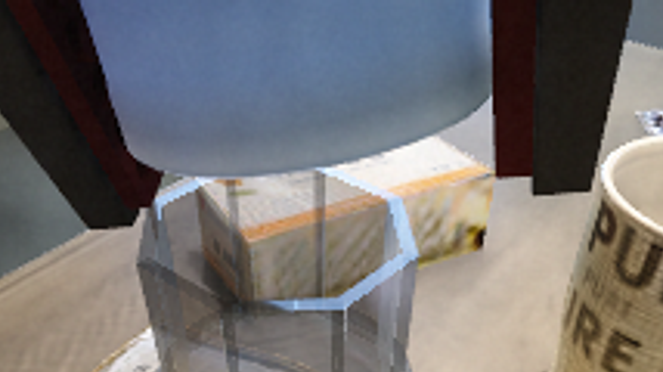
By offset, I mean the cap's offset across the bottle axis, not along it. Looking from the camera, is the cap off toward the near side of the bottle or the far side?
Far side

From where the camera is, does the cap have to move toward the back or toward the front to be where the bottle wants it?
front

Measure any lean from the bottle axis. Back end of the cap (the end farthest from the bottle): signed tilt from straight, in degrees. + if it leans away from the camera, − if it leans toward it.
8.4°

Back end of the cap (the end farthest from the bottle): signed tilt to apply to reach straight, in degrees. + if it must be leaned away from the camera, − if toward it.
-8.4°

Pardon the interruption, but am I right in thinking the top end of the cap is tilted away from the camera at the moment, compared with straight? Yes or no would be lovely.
Yes

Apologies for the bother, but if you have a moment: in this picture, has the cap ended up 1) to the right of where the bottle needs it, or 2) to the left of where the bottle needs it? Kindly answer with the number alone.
1

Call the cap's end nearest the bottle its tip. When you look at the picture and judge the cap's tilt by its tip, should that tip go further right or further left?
The tip should go further left.
